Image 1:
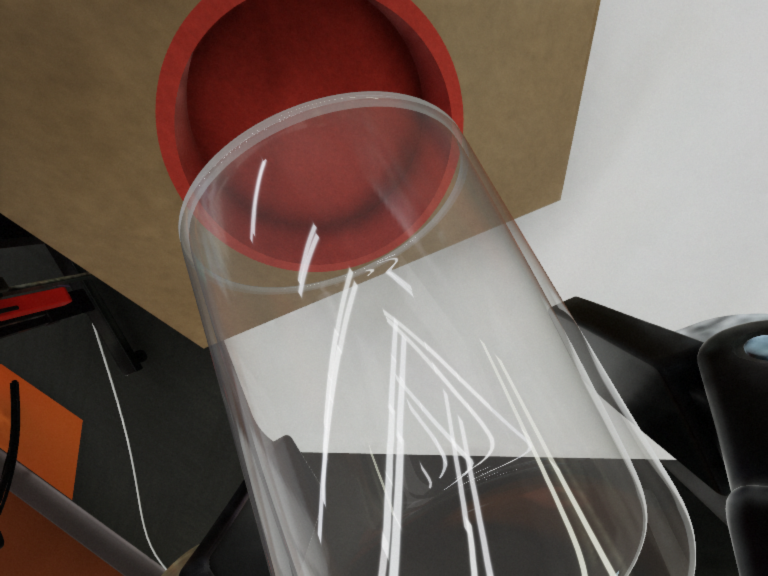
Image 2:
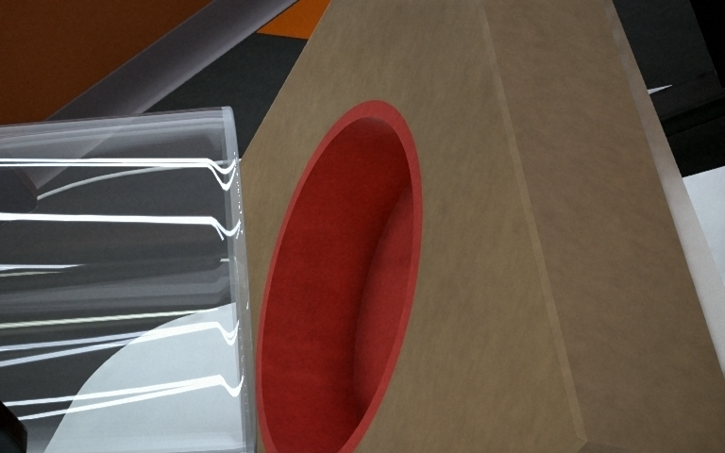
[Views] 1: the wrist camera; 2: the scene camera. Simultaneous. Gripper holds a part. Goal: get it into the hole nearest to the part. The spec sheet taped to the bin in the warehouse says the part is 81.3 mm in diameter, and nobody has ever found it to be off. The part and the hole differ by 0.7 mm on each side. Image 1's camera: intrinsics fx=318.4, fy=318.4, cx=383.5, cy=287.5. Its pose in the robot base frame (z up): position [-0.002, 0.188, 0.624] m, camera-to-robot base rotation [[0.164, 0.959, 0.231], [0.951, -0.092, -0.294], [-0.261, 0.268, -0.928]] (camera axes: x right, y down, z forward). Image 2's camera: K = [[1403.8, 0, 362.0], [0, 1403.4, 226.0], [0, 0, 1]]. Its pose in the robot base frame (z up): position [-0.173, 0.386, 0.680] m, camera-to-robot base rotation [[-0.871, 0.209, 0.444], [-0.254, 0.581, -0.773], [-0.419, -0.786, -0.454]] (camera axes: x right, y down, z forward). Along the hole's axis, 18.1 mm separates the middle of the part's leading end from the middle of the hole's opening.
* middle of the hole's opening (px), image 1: (330, 165)
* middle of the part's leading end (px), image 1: (338, 220)
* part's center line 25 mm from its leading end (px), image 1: (370, 294)
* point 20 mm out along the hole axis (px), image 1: (342, 197)
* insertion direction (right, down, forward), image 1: [-0.29, -0.70, 0.65]
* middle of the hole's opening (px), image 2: (330, 290)
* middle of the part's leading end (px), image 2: (244, 281)
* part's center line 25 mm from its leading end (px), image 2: (135, 289)
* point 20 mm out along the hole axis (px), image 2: (249, 272)
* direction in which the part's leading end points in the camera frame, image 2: [0.99, -0.07, 0.11]
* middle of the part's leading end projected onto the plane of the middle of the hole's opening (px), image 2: (315, 296)
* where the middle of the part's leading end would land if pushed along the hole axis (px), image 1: (328, 190)
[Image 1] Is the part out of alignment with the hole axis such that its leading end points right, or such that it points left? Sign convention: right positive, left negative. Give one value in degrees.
-3
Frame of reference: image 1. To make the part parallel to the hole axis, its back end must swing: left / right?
left
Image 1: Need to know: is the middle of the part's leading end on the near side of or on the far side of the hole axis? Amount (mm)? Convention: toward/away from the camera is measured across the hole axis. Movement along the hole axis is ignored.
far side, 8 mm
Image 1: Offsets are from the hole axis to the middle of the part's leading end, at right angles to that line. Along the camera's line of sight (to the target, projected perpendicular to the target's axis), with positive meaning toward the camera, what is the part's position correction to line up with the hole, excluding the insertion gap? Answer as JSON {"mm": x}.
{"mm": 8}
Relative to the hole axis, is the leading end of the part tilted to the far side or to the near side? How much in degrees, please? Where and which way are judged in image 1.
near side, 23 deg
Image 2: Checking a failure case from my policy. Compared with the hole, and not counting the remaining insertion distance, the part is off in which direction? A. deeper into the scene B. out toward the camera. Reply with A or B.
A
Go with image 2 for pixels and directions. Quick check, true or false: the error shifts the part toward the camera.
False
